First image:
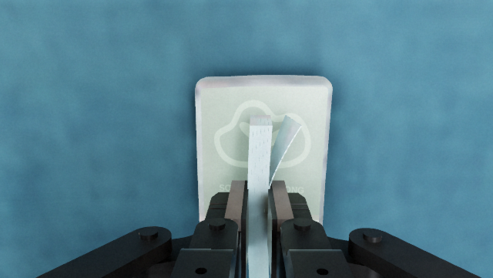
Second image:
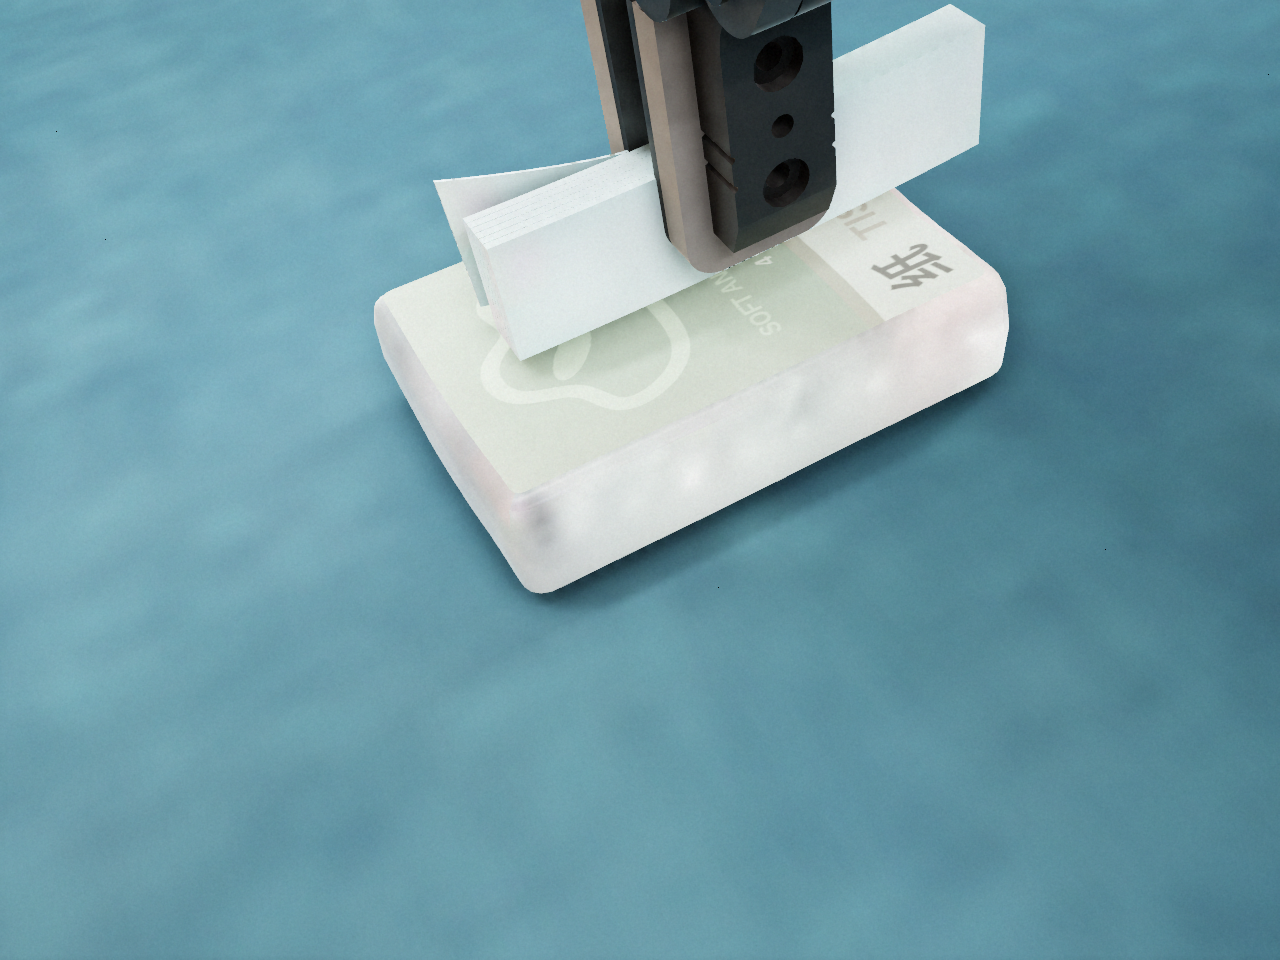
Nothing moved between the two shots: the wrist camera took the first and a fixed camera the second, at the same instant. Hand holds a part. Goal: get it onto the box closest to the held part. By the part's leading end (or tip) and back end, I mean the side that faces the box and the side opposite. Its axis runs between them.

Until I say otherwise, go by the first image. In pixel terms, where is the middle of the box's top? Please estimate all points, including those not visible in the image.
(263, 175)
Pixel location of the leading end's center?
(263, 204)
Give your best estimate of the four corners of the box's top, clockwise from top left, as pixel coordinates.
(199, 85), (328, 85), (319, 254), (204, 255)
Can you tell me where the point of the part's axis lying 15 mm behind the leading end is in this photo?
(264, 220)
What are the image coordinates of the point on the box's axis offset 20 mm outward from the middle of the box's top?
(266, 195)
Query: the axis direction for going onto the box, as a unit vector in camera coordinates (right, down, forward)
[-0.01, -0.27, 0.96]
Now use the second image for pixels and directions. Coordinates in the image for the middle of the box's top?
(674, 279)
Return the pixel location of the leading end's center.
(740, 230)
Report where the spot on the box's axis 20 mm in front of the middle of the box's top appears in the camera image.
(654, 157)
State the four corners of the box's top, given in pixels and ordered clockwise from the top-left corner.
(375, 293), (800, 114), (1001, 265), (506, 498)
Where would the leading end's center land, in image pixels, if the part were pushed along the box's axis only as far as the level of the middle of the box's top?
(742, 249)
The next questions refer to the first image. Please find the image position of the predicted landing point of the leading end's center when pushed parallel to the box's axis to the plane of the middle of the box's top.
(262, 200)
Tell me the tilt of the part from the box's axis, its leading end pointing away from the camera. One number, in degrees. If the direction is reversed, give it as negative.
1
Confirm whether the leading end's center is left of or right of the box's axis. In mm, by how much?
left, 1.7 mm
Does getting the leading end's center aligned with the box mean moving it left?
no
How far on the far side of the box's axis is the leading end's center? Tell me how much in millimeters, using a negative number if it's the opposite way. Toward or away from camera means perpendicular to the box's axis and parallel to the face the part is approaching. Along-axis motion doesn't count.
11.0
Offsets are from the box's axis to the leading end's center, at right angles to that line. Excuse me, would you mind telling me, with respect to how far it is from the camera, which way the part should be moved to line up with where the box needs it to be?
Nearer the camera
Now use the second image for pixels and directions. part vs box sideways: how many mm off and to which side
10.2 mm, right
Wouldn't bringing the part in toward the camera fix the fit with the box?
Yes
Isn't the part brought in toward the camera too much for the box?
No
